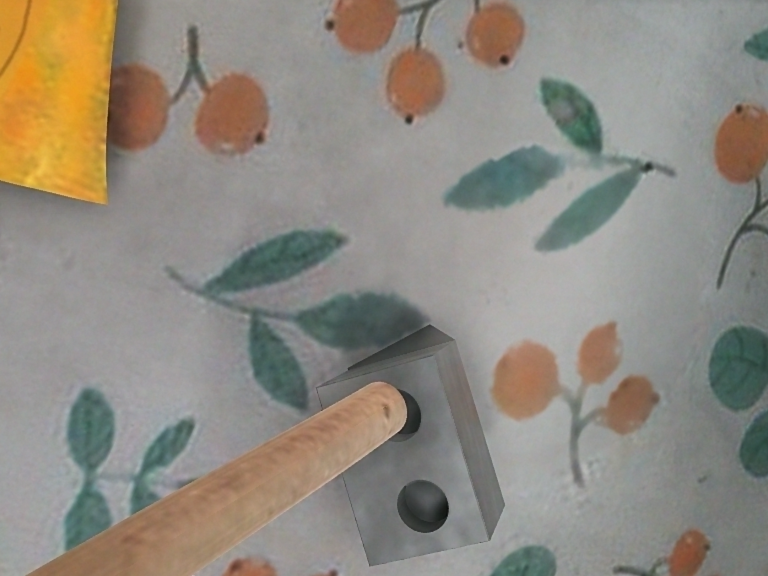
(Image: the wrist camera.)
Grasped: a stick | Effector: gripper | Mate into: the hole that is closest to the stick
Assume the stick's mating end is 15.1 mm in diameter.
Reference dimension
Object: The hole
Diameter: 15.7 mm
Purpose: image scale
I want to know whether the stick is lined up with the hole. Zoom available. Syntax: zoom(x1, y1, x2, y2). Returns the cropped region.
zoom(300, 290, 490, 480)
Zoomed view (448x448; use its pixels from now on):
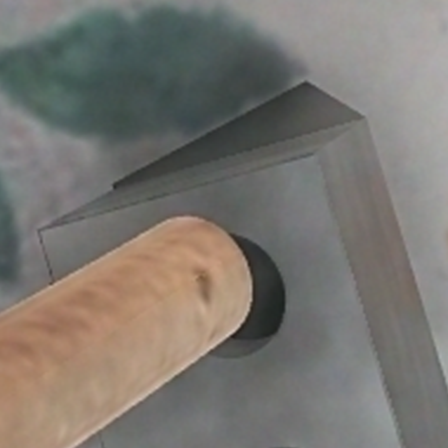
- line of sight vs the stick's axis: 32 degrees
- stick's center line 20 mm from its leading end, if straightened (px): [148, 314]
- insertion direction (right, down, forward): [0.26, -0.07, 0.96]
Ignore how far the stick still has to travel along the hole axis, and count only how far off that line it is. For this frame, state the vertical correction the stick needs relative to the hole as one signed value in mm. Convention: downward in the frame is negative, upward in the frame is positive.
-5.9 mm
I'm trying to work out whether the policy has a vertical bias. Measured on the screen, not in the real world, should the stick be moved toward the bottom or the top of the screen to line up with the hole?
Bottom
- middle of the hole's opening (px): [224, 295]
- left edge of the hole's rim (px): [163, 292]
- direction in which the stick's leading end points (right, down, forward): [0.44, -0.17, 0.88]
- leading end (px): [197, 277]
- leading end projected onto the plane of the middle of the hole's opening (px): [234, 249]
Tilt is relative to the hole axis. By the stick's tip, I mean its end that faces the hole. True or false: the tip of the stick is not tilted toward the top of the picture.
False
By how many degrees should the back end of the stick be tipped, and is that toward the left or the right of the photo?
12°, toward the right.
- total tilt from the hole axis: 13 degrees
